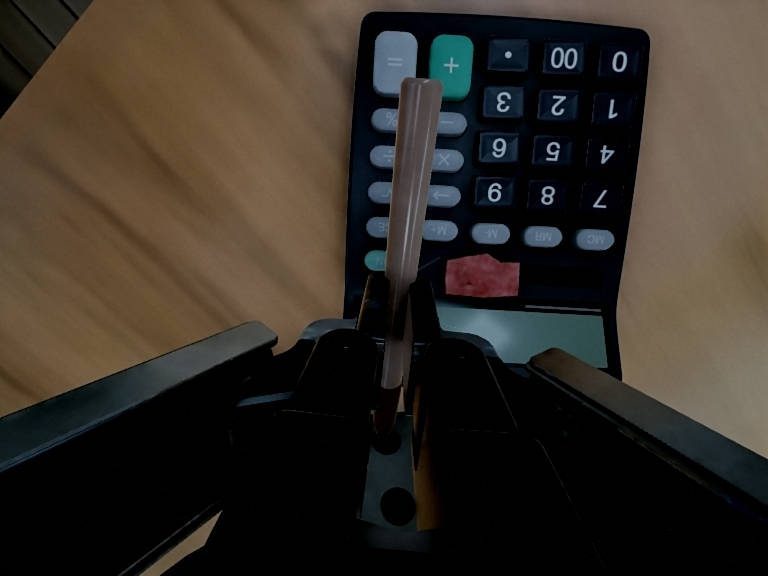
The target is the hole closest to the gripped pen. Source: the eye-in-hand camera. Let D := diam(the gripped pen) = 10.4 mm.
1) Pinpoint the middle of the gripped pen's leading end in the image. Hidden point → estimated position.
[382, 436]
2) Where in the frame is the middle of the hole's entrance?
[386, 440]
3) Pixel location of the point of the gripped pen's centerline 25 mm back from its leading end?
[386, 396]
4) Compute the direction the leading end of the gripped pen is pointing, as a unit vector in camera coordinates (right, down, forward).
[-0.07, 0.85, 0.52]
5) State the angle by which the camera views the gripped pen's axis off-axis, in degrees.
35
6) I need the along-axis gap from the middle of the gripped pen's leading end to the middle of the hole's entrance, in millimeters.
2
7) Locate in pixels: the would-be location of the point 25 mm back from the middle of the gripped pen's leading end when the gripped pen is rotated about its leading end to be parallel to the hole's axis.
[387, 396]
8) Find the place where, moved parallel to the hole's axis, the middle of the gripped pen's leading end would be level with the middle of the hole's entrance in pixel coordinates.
[381, 439]
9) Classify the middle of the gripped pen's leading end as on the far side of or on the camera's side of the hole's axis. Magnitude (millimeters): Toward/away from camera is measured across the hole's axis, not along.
0 mm
